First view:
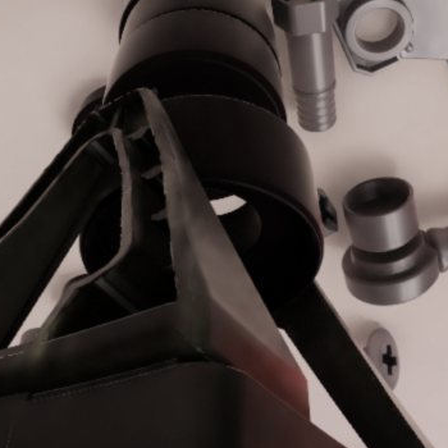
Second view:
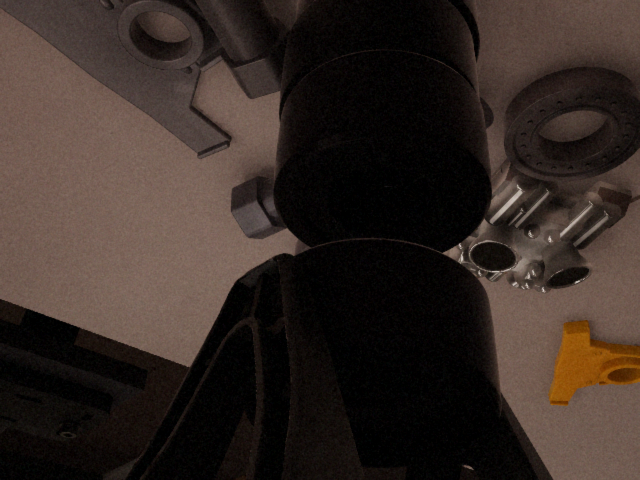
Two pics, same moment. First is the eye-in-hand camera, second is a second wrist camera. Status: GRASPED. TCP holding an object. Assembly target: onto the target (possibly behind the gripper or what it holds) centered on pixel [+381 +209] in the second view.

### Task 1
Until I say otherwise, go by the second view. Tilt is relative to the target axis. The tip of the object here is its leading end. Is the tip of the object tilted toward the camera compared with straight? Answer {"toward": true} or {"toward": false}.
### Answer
{"toward": false}
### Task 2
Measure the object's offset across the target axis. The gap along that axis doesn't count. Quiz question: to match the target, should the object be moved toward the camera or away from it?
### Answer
Toward it
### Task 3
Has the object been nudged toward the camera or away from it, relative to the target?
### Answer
Away from it
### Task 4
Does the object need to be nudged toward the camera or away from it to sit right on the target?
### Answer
Toward it
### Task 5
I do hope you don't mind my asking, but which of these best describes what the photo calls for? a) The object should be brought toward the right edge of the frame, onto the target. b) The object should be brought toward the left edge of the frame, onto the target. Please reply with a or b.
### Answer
a
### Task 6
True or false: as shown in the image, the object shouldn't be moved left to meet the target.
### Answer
True
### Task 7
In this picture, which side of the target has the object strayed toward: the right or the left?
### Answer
It has strayed toward the left.
